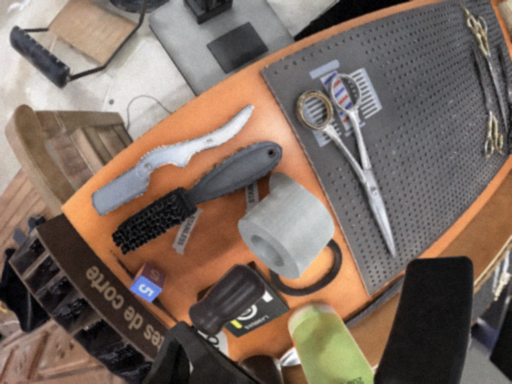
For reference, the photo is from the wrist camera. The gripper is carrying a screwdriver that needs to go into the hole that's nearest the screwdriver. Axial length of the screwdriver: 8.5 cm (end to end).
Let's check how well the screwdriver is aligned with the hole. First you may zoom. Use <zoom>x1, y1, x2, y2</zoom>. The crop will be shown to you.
<zoom>130, 200, 310, 380</zoom>
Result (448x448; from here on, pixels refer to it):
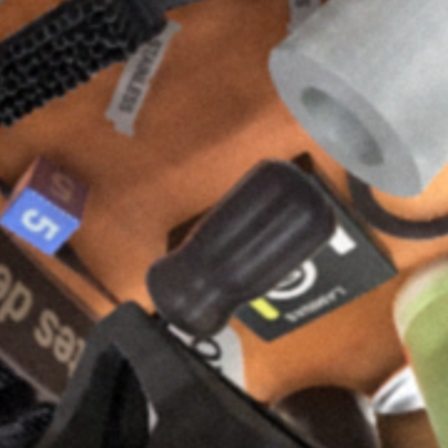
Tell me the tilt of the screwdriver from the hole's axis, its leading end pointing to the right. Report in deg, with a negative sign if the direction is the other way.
1
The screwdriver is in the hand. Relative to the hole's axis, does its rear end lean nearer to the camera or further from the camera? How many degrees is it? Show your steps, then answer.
If it were straight, the screwdriver would be seen about 77° from end-on
It's seen about 88° from end-on
Its rear end leans 88 - 77 = 11° further from the camera, so its leading end points nearer to the camera
Answer: Further, 11 degrees
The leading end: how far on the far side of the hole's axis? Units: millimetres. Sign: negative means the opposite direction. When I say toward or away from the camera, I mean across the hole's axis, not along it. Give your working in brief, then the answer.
Leading end at (312, 183), hole at (340, 128)
Gap along the axis ≈ 14.0 mm
Pushed straight in, it lands at (352, 143)
Its miss has a component of 3.4 px further from the camera
Scale that way ≈ 1.3 px/mm
Offset = 3.4 / 1.3 = 2.6 mm
Answer: 2.6
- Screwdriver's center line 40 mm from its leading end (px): (190, 294)
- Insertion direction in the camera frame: [0.68, -0.58, 0.44]
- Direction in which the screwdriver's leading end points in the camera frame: [0.72, -0.64, 0.27]
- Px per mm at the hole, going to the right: 4.1
